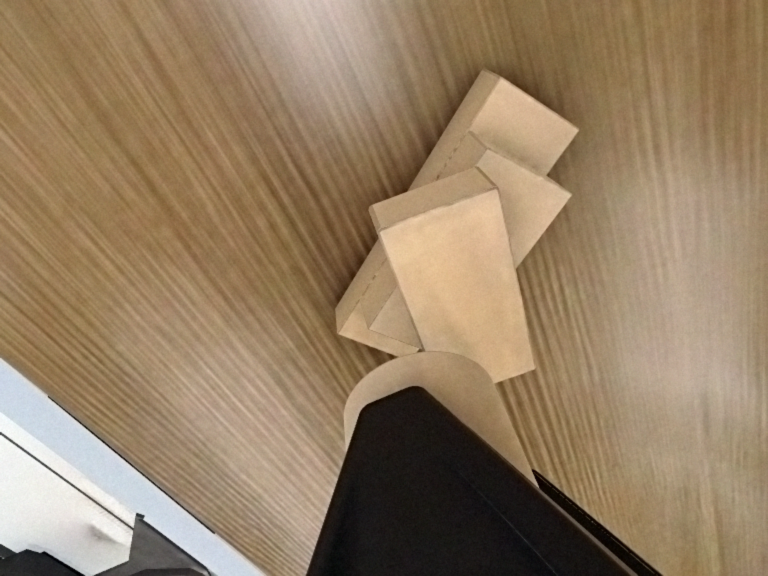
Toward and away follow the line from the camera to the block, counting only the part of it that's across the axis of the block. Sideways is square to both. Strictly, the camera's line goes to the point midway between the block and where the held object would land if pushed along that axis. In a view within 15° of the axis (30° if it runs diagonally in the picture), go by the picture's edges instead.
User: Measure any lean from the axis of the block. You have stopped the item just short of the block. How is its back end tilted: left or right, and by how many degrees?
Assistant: Left, 2.2°
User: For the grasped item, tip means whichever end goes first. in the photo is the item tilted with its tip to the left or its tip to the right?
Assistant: right
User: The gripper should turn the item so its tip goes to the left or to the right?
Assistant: So the tip goes to the left.
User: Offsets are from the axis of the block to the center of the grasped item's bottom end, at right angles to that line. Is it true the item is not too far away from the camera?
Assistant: Yes
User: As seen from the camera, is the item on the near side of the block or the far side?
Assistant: near
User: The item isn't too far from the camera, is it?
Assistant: No, it isn't.
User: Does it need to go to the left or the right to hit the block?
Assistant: right
